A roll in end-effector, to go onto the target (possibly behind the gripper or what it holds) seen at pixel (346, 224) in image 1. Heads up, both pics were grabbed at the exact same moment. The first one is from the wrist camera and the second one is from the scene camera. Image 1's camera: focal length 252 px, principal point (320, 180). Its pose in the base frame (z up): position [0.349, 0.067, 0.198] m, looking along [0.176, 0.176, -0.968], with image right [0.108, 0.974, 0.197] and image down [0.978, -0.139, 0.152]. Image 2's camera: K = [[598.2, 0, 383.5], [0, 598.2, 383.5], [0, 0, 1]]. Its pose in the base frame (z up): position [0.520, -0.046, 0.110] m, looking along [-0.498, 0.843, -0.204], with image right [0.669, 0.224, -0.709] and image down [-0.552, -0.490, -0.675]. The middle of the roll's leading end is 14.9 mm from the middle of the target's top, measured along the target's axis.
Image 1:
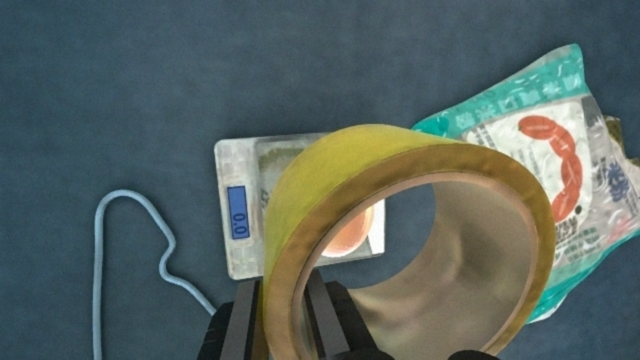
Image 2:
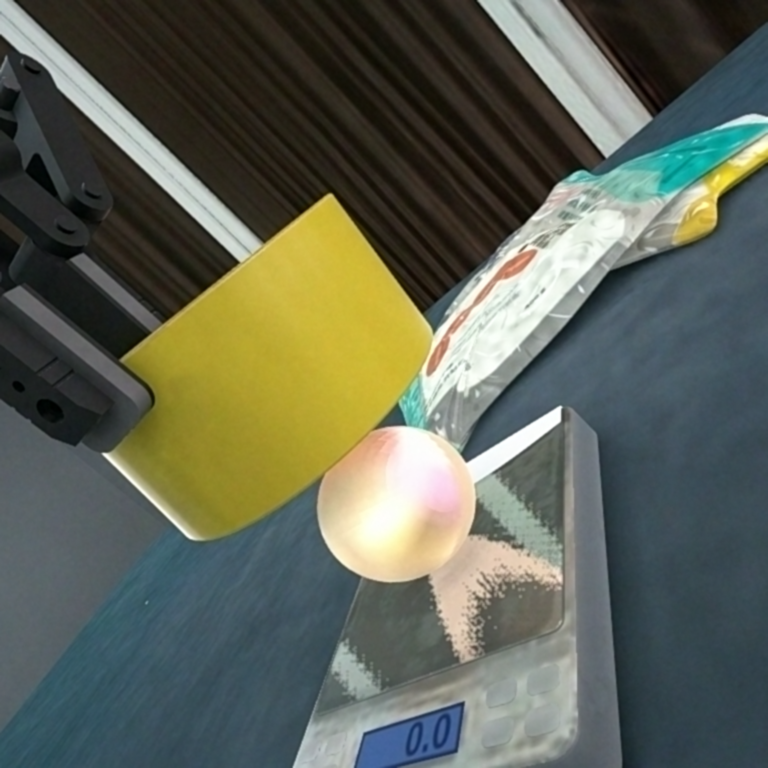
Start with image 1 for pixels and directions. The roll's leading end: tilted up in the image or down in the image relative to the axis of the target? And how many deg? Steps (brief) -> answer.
Leading end at (364, 224)
50 mm back along its center line: (420, 294)
If it were straight, that would be at (421, 273)
The difference has a component of 22.2 px down in the image
At about 2.81 px/mm, that's 22.2 / 2.81 = 7.9 mm
Its tail end leans asin(7.9 / 50) = 9° that way, so its leading end points up in the image
So: Up, 9 deg
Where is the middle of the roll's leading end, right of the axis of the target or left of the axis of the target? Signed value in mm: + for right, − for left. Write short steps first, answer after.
Leading end at (364, 224), target at (346, 224)
Gap along the axis ≈ 14.9 mm
Pushed straight on, it lands at (355, 215)
Its miss has a component of 8.9 px right
Scale that way ≈ 1.67 px/mm
Offset = 8.9 / 1.67 = 5.3 mm
So: 5.3
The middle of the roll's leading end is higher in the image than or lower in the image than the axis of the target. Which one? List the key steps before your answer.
Leading end at (364, 224), target at (346, 224)
Gap along the axis ≈ 14.9 mm
Pushed straight on, it lands at (355, 215)
Its miss has a component of 8.2 px up in the image
Scale that way ≈ 1.68 px/mm
Offset = 8.2 / 1.68 = 4.9 mm
So: Higher
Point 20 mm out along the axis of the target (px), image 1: (358, 237)
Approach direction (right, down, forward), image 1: [-0.20, -0.15, 0.97]
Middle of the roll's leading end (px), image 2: (307, 421)
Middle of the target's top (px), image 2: (343, 454)
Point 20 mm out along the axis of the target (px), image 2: (297, 413)
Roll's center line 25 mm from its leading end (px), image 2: (257, 364)
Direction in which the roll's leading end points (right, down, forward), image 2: [0.60, 0.75, 0.29]
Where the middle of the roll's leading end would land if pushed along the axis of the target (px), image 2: (340, 450)
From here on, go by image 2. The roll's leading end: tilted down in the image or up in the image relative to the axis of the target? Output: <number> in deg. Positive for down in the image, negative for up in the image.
7
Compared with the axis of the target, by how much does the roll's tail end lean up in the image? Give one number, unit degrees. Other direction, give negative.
7
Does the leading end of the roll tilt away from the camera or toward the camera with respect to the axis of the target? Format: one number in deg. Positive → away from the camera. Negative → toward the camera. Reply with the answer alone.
6
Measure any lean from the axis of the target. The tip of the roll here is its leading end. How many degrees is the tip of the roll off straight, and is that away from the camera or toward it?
6°, away from the camera
